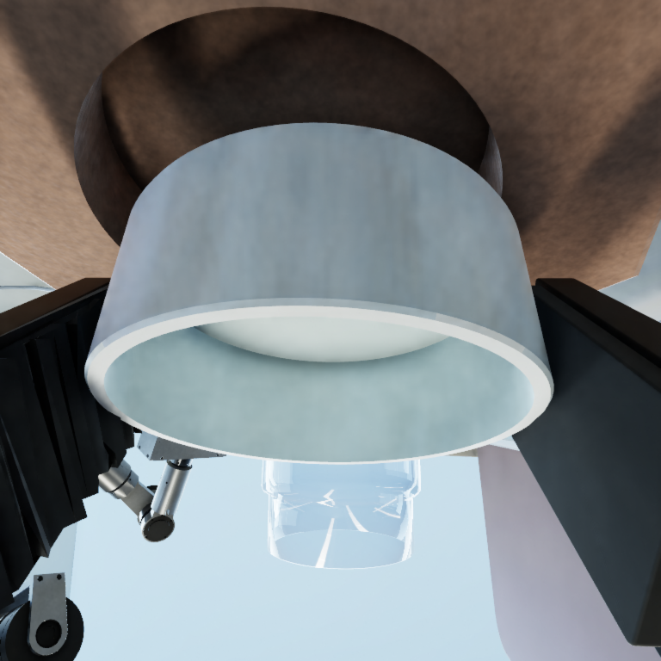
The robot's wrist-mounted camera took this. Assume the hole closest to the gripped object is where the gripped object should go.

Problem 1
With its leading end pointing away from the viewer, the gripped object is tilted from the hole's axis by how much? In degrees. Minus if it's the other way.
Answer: 0
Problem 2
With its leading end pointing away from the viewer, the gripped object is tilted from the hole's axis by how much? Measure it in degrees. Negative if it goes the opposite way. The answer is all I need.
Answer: 0
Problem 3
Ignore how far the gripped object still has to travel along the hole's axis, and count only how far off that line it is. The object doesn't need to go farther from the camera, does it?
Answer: No, it doesn't.
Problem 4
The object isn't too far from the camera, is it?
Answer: Yes, it is.
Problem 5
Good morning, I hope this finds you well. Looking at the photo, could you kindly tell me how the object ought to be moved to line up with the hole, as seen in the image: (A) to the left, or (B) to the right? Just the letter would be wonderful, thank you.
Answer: A
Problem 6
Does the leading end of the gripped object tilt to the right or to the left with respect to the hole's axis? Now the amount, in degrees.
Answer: 0°
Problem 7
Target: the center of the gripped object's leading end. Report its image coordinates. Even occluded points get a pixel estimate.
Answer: (323, 274)
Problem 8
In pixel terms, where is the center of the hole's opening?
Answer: (292, 221)
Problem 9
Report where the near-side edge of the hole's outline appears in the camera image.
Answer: (297, 8)
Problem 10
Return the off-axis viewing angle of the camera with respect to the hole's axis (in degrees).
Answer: 49°
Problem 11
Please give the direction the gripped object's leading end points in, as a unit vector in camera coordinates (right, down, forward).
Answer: [0.03, -0.88, 0.47]
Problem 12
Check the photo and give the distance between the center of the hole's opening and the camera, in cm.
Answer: 8.9 cm
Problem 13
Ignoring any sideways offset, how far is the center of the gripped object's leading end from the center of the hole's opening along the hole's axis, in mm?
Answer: 7 mm
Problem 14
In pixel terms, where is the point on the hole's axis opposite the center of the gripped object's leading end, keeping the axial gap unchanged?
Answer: (289, 250)
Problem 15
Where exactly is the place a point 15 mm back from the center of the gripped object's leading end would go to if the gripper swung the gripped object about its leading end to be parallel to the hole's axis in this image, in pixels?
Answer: (320, 346)
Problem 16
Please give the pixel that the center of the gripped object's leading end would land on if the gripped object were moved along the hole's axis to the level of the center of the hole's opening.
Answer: (325, 246)
